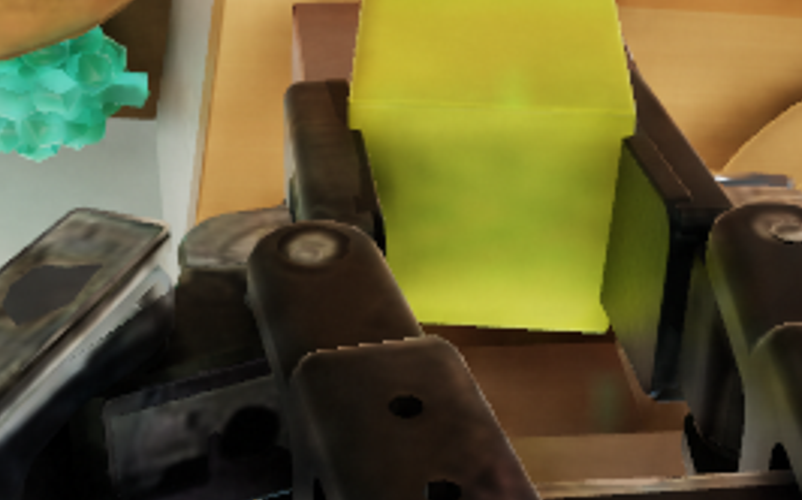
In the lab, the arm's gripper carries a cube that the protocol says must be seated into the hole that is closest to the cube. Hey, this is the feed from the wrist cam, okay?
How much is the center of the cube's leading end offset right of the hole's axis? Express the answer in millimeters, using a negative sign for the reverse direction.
-8.0
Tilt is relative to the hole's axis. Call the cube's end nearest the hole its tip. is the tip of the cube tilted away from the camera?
no
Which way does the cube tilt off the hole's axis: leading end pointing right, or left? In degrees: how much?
right, 1.5°
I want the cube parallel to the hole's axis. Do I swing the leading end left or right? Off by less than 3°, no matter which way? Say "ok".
ok
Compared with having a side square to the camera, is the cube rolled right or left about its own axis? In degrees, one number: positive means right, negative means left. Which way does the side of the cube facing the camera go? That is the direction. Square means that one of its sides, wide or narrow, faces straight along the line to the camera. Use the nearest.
2.4
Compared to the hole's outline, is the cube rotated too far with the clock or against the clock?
with
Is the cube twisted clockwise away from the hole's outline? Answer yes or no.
Yes
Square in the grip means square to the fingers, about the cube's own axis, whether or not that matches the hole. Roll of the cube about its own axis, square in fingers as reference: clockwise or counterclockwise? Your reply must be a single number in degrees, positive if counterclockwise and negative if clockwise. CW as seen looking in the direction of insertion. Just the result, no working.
-9.4
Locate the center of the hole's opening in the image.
(530, 338)
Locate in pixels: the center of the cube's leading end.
(475, 251)
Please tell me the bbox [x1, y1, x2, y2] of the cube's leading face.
[345, 179, 607, 336]
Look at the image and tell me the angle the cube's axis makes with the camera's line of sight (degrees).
53.1°
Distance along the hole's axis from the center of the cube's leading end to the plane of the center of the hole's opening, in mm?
13.2 mm
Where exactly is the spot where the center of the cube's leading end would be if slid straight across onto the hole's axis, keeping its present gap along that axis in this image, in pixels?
(541, 257)
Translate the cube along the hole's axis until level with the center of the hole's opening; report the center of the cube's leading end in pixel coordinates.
(467, 332)
